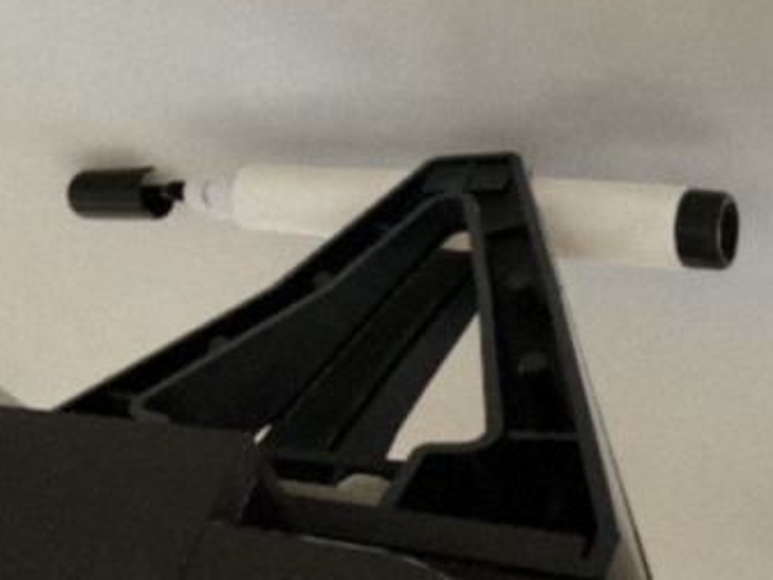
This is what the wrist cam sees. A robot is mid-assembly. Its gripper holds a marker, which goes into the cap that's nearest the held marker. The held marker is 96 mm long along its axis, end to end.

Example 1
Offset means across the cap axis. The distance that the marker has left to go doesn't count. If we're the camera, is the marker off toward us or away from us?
toward us
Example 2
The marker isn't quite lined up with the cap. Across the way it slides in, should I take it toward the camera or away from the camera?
away
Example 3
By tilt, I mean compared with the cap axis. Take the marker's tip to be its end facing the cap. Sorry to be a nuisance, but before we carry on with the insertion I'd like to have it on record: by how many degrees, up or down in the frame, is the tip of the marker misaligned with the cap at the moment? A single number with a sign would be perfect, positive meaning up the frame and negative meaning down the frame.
+4°
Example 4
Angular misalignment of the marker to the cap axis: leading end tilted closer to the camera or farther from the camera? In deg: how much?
3° closer
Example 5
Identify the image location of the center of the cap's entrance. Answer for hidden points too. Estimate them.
(158, 192)
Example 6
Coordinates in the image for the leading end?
(162, 189)
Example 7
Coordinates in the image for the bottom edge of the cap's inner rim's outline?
(158, 216)
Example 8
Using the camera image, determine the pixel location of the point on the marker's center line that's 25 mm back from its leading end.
(271, 197)
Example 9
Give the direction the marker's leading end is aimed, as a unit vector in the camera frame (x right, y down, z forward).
[-0.73, -0.01, 0.68]
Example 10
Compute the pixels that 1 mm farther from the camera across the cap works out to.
3.6
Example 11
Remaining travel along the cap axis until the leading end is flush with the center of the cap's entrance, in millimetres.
10 mm
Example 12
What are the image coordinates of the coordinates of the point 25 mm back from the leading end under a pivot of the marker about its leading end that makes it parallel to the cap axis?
(267, 187)
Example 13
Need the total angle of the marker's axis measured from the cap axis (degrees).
5
